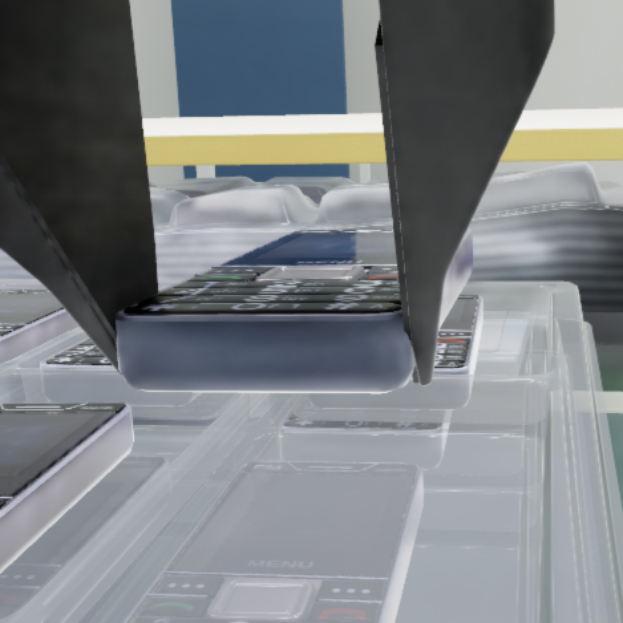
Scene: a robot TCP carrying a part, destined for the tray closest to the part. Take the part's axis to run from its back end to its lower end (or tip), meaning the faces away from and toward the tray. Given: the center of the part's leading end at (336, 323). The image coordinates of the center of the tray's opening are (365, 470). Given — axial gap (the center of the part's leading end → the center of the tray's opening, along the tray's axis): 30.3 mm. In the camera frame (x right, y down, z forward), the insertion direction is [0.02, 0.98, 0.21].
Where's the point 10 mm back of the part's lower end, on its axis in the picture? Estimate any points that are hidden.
(334, 279)
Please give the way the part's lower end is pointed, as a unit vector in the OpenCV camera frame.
[0.03, 0.98, 0.19]
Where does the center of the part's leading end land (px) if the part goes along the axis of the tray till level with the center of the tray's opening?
(342, 452)
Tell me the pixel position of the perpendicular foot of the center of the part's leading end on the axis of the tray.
(359, 335)
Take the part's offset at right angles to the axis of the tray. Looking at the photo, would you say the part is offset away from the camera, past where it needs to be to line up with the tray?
Yes
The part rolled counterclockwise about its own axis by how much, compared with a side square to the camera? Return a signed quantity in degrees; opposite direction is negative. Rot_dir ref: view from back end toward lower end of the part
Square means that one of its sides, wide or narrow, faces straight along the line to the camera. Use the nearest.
-14
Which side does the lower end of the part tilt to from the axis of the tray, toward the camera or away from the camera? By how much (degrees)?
1° toward
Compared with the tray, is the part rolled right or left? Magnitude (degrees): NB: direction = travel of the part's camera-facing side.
1° left
